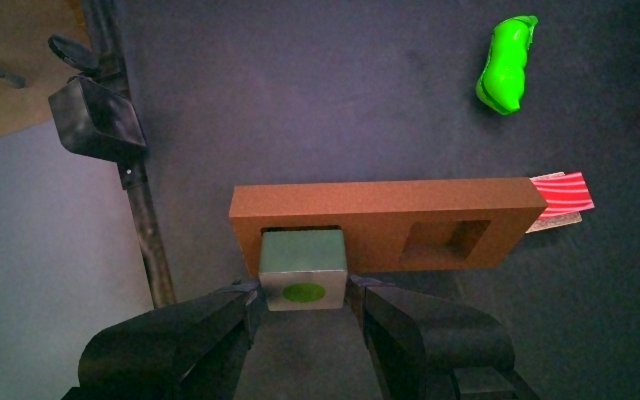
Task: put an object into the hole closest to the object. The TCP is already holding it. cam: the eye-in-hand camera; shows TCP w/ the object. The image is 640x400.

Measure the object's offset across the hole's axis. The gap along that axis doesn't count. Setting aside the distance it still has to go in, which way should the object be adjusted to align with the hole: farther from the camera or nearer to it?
Farther

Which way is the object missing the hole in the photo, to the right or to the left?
It's missing it to the right.
